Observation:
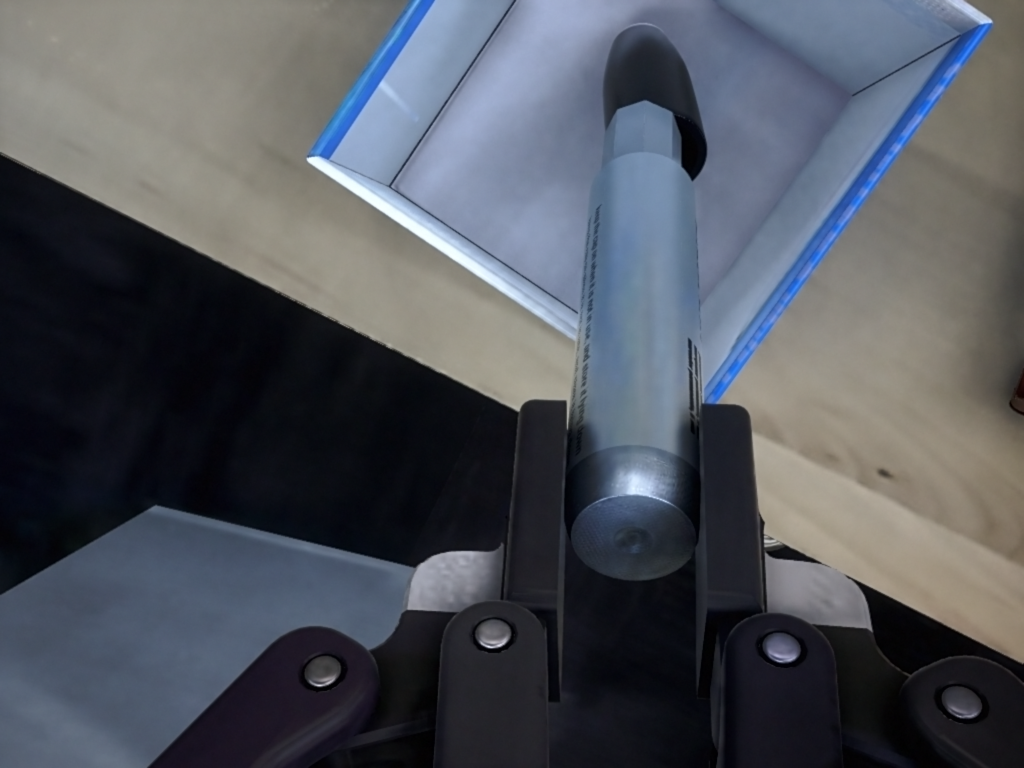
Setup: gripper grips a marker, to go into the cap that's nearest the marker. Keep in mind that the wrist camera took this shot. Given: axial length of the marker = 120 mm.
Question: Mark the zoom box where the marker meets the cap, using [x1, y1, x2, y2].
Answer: [440, 0, 830, 390]
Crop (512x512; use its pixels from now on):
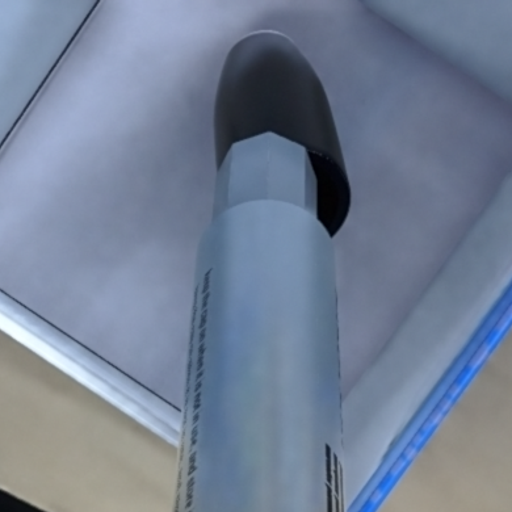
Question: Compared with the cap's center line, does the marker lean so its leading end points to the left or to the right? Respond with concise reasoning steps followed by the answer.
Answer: Leading end at [266, 177]
50 mm back along its center line: [260, 347]
If it were straight, that would be at [294, 368]
The difference has a component of 30.0 px to the left
At about 7.21 px/mm, that's 30.0 / 7.21 = 4.2 mm
Its back end leans asin(4.2 / 50) = 5° that way, so its leading end points to the right
Final answer: Right
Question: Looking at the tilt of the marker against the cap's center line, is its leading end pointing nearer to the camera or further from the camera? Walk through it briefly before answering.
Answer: Leading end at [266, 177]
50 mm back along its center line: [260, 347]
If it were straight, that would be at [294, 368]
The difference has a component of 24.5 px nearer to the camera
At about 5.59 px/mm, that's 24.5 / 5.59 = 4.4 mm
Its back end leans asin(4.4 / 50) = 5° that way, so its leading end points further from the camera
Final answer: Further
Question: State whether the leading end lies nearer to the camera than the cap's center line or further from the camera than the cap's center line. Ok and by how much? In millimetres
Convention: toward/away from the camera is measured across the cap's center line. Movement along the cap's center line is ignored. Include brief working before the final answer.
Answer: Leading end at [266, 177], cap at [285, 205]
Gap along the axis ≈ 3.9 mm
Pushed straight in, it lands at [264, 164]
Its miss has a component of 43.2 px nearer to the camera
Scale that way ≈ 5.11 px/mm
Offset = 43.2 / 5.11 = 8.5 mm
Final answer: 8.5 mm nearer
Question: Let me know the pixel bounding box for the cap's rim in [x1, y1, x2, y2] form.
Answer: [233, 158, 338, 248]
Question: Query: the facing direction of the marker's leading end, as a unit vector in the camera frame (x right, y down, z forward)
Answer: [0.10, -0.64, 0.76]
